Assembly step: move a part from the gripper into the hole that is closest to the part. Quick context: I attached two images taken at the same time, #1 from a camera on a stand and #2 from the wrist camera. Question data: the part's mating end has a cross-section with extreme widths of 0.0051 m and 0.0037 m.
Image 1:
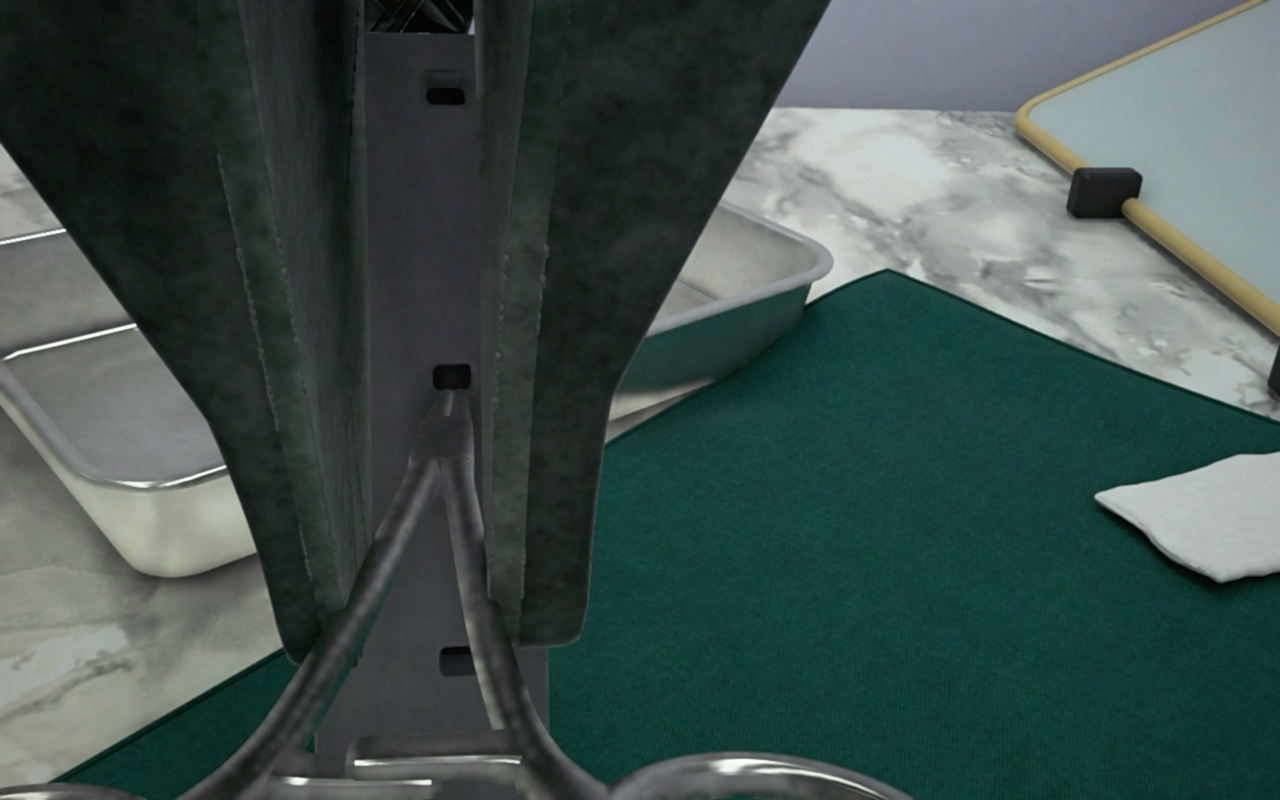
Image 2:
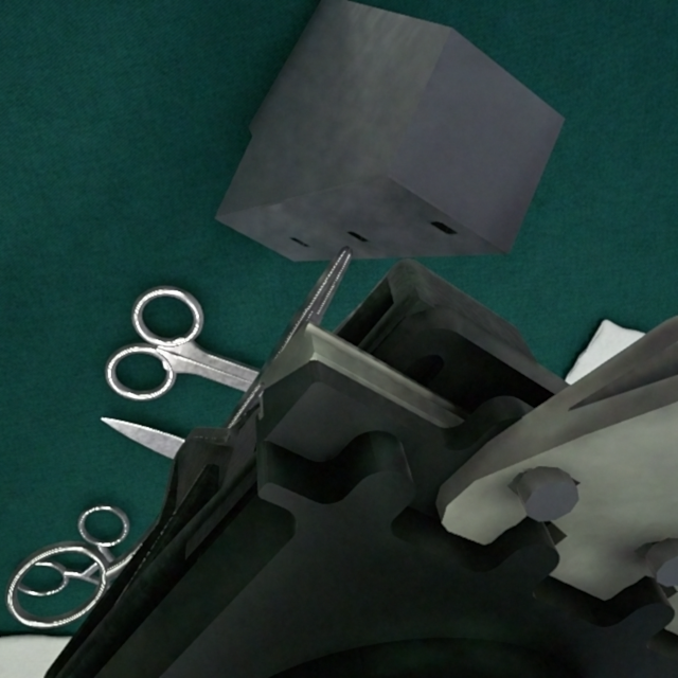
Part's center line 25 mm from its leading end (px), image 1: [444, 444]

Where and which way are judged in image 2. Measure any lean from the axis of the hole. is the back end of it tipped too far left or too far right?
left
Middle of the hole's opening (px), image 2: [357, 236]

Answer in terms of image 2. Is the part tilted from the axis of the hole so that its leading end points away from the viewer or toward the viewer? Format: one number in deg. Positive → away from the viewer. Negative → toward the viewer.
-7.9

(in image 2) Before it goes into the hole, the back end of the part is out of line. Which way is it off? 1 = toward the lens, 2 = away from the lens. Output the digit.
2

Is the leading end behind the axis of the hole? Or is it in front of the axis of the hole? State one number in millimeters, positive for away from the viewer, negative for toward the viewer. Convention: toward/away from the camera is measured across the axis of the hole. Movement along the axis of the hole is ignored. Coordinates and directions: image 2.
2.0

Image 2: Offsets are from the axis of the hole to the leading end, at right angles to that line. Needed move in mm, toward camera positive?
2.0 mm
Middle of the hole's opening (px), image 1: [452, 379]
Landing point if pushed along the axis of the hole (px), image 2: [354, 236]
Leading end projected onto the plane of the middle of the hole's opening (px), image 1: [453, 394]

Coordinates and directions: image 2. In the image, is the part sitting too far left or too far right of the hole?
Left
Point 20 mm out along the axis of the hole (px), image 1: [455, 386]
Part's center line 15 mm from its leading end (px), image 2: [320, 295]
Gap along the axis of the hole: 3.1 mm
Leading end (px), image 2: [349, 247]
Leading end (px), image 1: [453, 395]
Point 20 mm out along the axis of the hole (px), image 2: [327, 304]

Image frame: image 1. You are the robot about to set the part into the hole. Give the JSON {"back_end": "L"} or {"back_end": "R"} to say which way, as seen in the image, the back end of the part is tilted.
{"back_end": "L"}

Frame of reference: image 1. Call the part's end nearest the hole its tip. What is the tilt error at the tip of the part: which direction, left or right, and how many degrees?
Right, 3.2°
